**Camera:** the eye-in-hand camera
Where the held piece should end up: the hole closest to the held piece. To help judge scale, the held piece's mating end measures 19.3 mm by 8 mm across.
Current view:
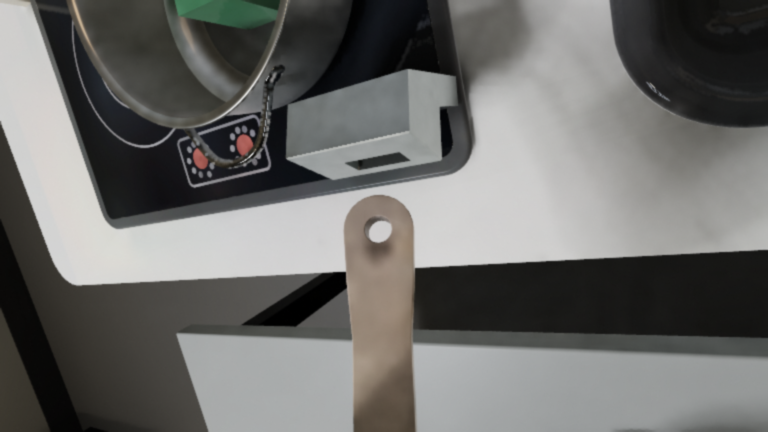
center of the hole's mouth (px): (377, 161)
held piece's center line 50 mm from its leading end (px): (384, 384)
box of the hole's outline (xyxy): [344, 152, 411, 170]
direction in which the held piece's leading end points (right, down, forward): [-0.03, -0.98, 0.20]
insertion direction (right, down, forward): [-0.01, -0.98, 0.21]
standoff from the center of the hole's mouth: 17.3 mm
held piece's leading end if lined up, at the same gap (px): (378, 211)
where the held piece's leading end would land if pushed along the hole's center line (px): (378, 141)
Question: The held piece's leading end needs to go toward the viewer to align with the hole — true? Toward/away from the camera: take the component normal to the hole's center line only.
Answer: no
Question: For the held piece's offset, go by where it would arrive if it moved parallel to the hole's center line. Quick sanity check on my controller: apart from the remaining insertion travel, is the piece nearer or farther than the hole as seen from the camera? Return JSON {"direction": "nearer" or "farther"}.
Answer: {"direction": "nearer"}
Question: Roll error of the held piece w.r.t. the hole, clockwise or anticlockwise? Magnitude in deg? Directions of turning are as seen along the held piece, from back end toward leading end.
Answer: clockwise, 21°
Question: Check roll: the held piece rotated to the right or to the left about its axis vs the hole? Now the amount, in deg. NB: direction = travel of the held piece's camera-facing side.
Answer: right, 21°
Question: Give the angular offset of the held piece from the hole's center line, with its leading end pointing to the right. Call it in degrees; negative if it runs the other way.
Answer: -1
